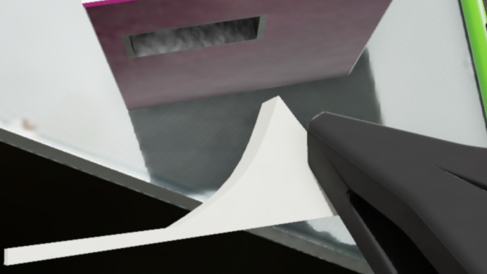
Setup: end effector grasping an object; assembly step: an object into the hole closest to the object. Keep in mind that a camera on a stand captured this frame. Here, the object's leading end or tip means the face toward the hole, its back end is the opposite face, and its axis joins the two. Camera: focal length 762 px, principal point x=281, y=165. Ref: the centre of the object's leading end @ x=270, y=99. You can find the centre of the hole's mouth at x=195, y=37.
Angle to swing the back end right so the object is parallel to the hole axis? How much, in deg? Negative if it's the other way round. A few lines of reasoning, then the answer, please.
Leading end at x=270, y=99
20 mm back along its center line: x=284, y=193
If it were straight, that would be at x=288, y=192
The difference has a component of 4.6 px left
At about 4.82 px/mm, that's 4.6 / 4.82 = 1.0 mm
Its back end leans asin(1.0 / 20) = 3° that way, so its leading end points right
Answer: 3

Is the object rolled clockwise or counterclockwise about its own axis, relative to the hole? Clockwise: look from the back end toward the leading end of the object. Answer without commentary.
Clockwise

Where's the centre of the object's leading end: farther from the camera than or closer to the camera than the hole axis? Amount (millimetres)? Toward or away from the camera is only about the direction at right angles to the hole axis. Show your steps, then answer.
Leading end at x=270, y=99, hole at x=195, y=37
Gap along the axis ≈ 13.7 mm
Pushed straight in, it lands at x=258, y=37
Its miss has a component of 11.7 px farther from the camera
Scale that way ≈ 1.63 px/mm
Offset = 11.7 / 1.63 = 7.2 mm
Answer: 7.2 mm farther

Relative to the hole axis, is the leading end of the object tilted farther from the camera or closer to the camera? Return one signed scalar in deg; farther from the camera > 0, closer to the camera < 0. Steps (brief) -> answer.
Leading end at x=270, y=99
20 mm back along its center line: x=284, y=193
If it were straight, that would be at x=288, y=192
The difference has a component of 1.4 px farther from the camera
At about 0.64 px/mm, that's 1.4 / 0.64 = 2.2 mm
Its back end leans asin(2.2 / 20) = 6° that way, so its leading end points closer to the camera
Answer: -6

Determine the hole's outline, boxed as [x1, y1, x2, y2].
[128, 16, 260, 57]

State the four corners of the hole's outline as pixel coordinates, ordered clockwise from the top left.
x=128, y=35, x=260, y=16, x=256, y=39, x=135, y=57

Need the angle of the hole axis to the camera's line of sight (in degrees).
70

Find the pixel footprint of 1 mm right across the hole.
4.9

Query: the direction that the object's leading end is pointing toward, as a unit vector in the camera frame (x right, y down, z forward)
[-0.14, -0.99, 0.05]
